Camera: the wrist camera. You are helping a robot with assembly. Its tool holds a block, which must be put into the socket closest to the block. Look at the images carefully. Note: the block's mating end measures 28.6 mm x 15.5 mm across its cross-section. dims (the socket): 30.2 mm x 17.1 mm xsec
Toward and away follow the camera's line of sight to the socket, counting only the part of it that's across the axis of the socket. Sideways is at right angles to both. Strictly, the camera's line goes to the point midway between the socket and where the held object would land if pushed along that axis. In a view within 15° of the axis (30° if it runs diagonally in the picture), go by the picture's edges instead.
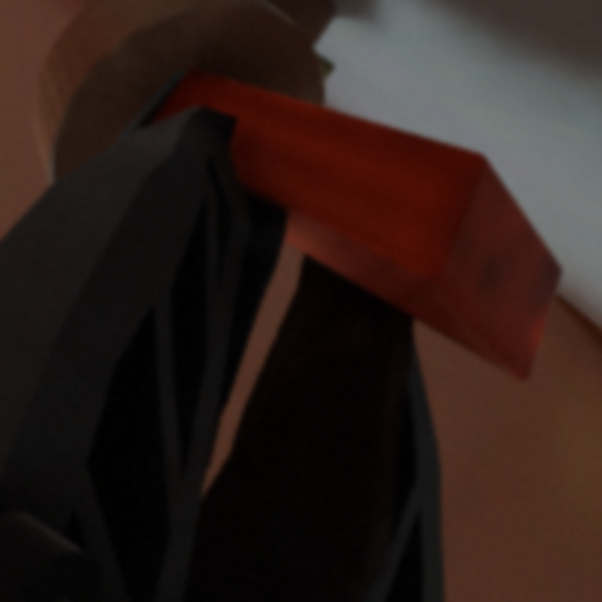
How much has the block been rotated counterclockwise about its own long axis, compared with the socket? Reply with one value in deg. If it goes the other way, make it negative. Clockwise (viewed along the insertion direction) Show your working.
Across its leading end, its midline runs from (185, 171) to (227, 107)
Matched to the socket, that would run from (188, 174) to (224, 105)
So it's rolled about 8° clockwise
Answer: -8

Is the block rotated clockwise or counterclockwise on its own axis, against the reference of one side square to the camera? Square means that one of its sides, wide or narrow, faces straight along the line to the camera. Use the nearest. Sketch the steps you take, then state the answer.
Across its leading end, its midline runs from (185, 171) to (227, 107)
Square to the camera, that would run from (192, 176) to (220, 102)
So it's rolled about 17° clockwise
Answer: Clockwise

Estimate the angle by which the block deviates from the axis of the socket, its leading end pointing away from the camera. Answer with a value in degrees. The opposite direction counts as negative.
10

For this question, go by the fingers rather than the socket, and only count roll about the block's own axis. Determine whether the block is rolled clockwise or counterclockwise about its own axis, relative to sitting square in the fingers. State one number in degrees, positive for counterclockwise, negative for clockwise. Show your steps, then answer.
Across its leading end, its midline runs from (185, 171) to (227, 107)
Square in the fingers, that would run from (184, 170) to (227, 108)
So it's rolled about 2° counterclockwise
Answer: 2

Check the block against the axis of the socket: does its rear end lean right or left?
Right

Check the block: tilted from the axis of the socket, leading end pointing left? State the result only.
Yes

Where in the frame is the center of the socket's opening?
(200, 140)

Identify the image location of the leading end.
(206, 138)

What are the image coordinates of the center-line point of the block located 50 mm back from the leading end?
(439, 242)

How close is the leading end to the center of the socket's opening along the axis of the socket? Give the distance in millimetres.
3.6 mm

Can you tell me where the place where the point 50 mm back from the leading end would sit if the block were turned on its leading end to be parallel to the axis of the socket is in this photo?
(375, 381)

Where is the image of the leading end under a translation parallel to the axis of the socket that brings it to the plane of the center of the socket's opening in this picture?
(199, 128)

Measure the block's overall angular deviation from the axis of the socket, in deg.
22°
